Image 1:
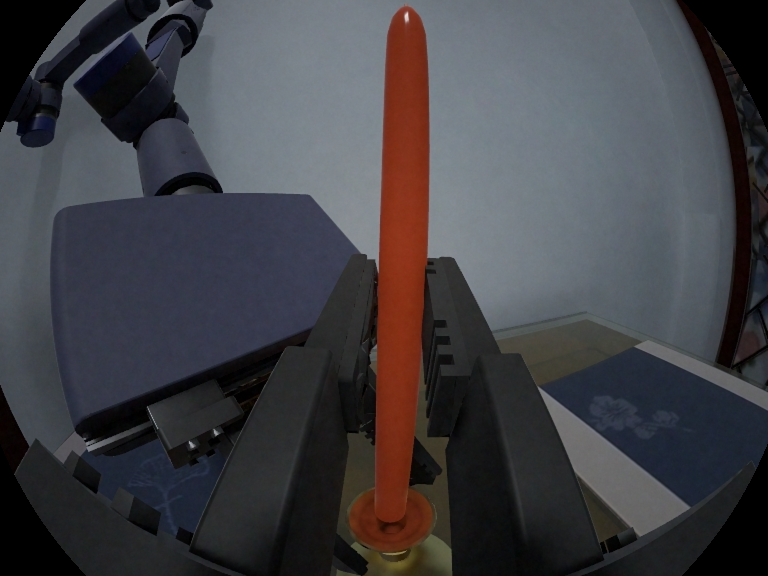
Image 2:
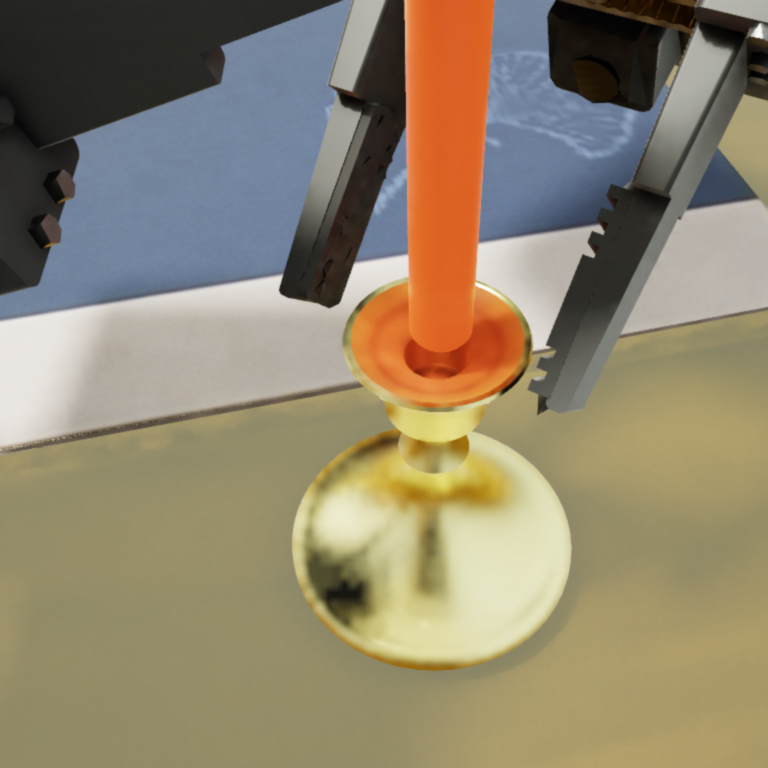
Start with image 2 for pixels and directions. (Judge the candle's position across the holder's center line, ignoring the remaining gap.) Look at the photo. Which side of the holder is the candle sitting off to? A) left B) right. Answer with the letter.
B
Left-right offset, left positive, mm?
-1 mm
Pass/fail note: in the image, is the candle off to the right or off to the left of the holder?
Off to the right
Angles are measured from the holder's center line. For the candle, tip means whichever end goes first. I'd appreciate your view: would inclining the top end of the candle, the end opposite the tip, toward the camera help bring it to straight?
No
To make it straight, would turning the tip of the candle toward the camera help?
Yes
